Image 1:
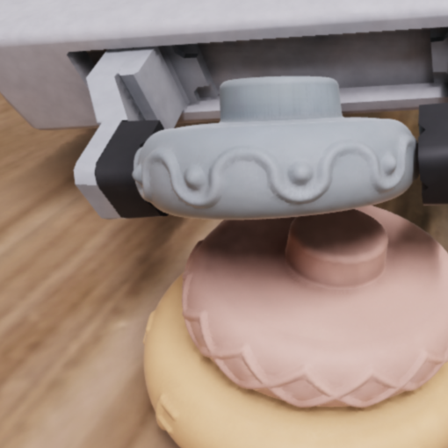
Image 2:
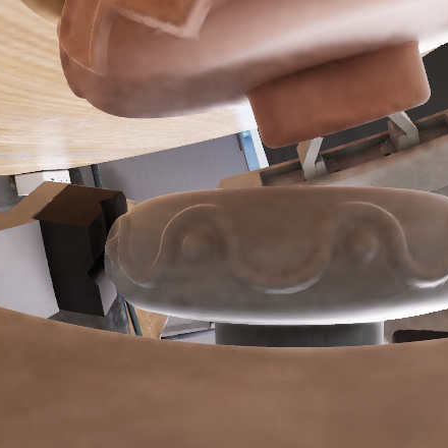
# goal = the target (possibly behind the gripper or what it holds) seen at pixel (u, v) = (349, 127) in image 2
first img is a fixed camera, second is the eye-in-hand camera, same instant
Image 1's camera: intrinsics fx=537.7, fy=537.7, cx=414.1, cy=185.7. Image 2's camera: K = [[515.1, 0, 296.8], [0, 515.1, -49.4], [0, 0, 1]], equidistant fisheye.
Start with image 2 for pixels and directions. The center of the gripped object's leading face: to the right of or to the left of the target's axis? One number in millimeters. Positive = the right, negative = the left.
-11.9
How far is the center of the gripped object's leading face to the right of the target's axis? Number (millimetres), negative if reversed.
-11.9
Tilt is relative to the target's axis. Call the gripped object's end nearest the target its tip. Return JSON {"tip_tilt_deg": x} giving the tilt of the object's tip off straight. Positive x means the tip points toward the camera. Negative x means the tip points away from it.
{"tip_tilt_deg": -20.1}
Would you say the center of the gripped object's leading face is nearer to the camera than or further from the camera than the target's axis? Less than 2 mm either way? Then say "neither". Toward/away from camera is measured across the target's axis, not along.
Further
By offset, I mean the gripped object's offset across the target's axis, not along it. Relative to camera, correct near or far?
Near
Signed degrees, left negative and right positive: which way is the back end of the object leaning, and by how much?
-13.8°
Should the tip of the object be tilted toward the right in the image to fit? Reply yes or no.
no
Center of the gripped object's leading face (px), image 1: [288, 199]
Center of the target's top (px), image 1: [340, 229]
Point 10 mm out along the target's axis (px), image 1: [345, 196]
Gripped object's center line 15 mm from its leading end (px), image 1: [284, 133]
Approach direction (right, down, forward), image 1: [-0.20, 0.87, 0.45]
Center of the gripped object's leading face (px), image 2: [297, 219]
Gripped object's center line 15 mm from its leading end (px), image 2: [298, 305]
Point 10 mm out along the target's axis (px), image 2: [368, 190]
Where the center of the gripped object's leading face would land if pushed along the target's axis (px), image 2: [277, 147]
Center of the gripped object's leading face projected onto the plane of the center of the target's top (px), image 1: [284, 245]
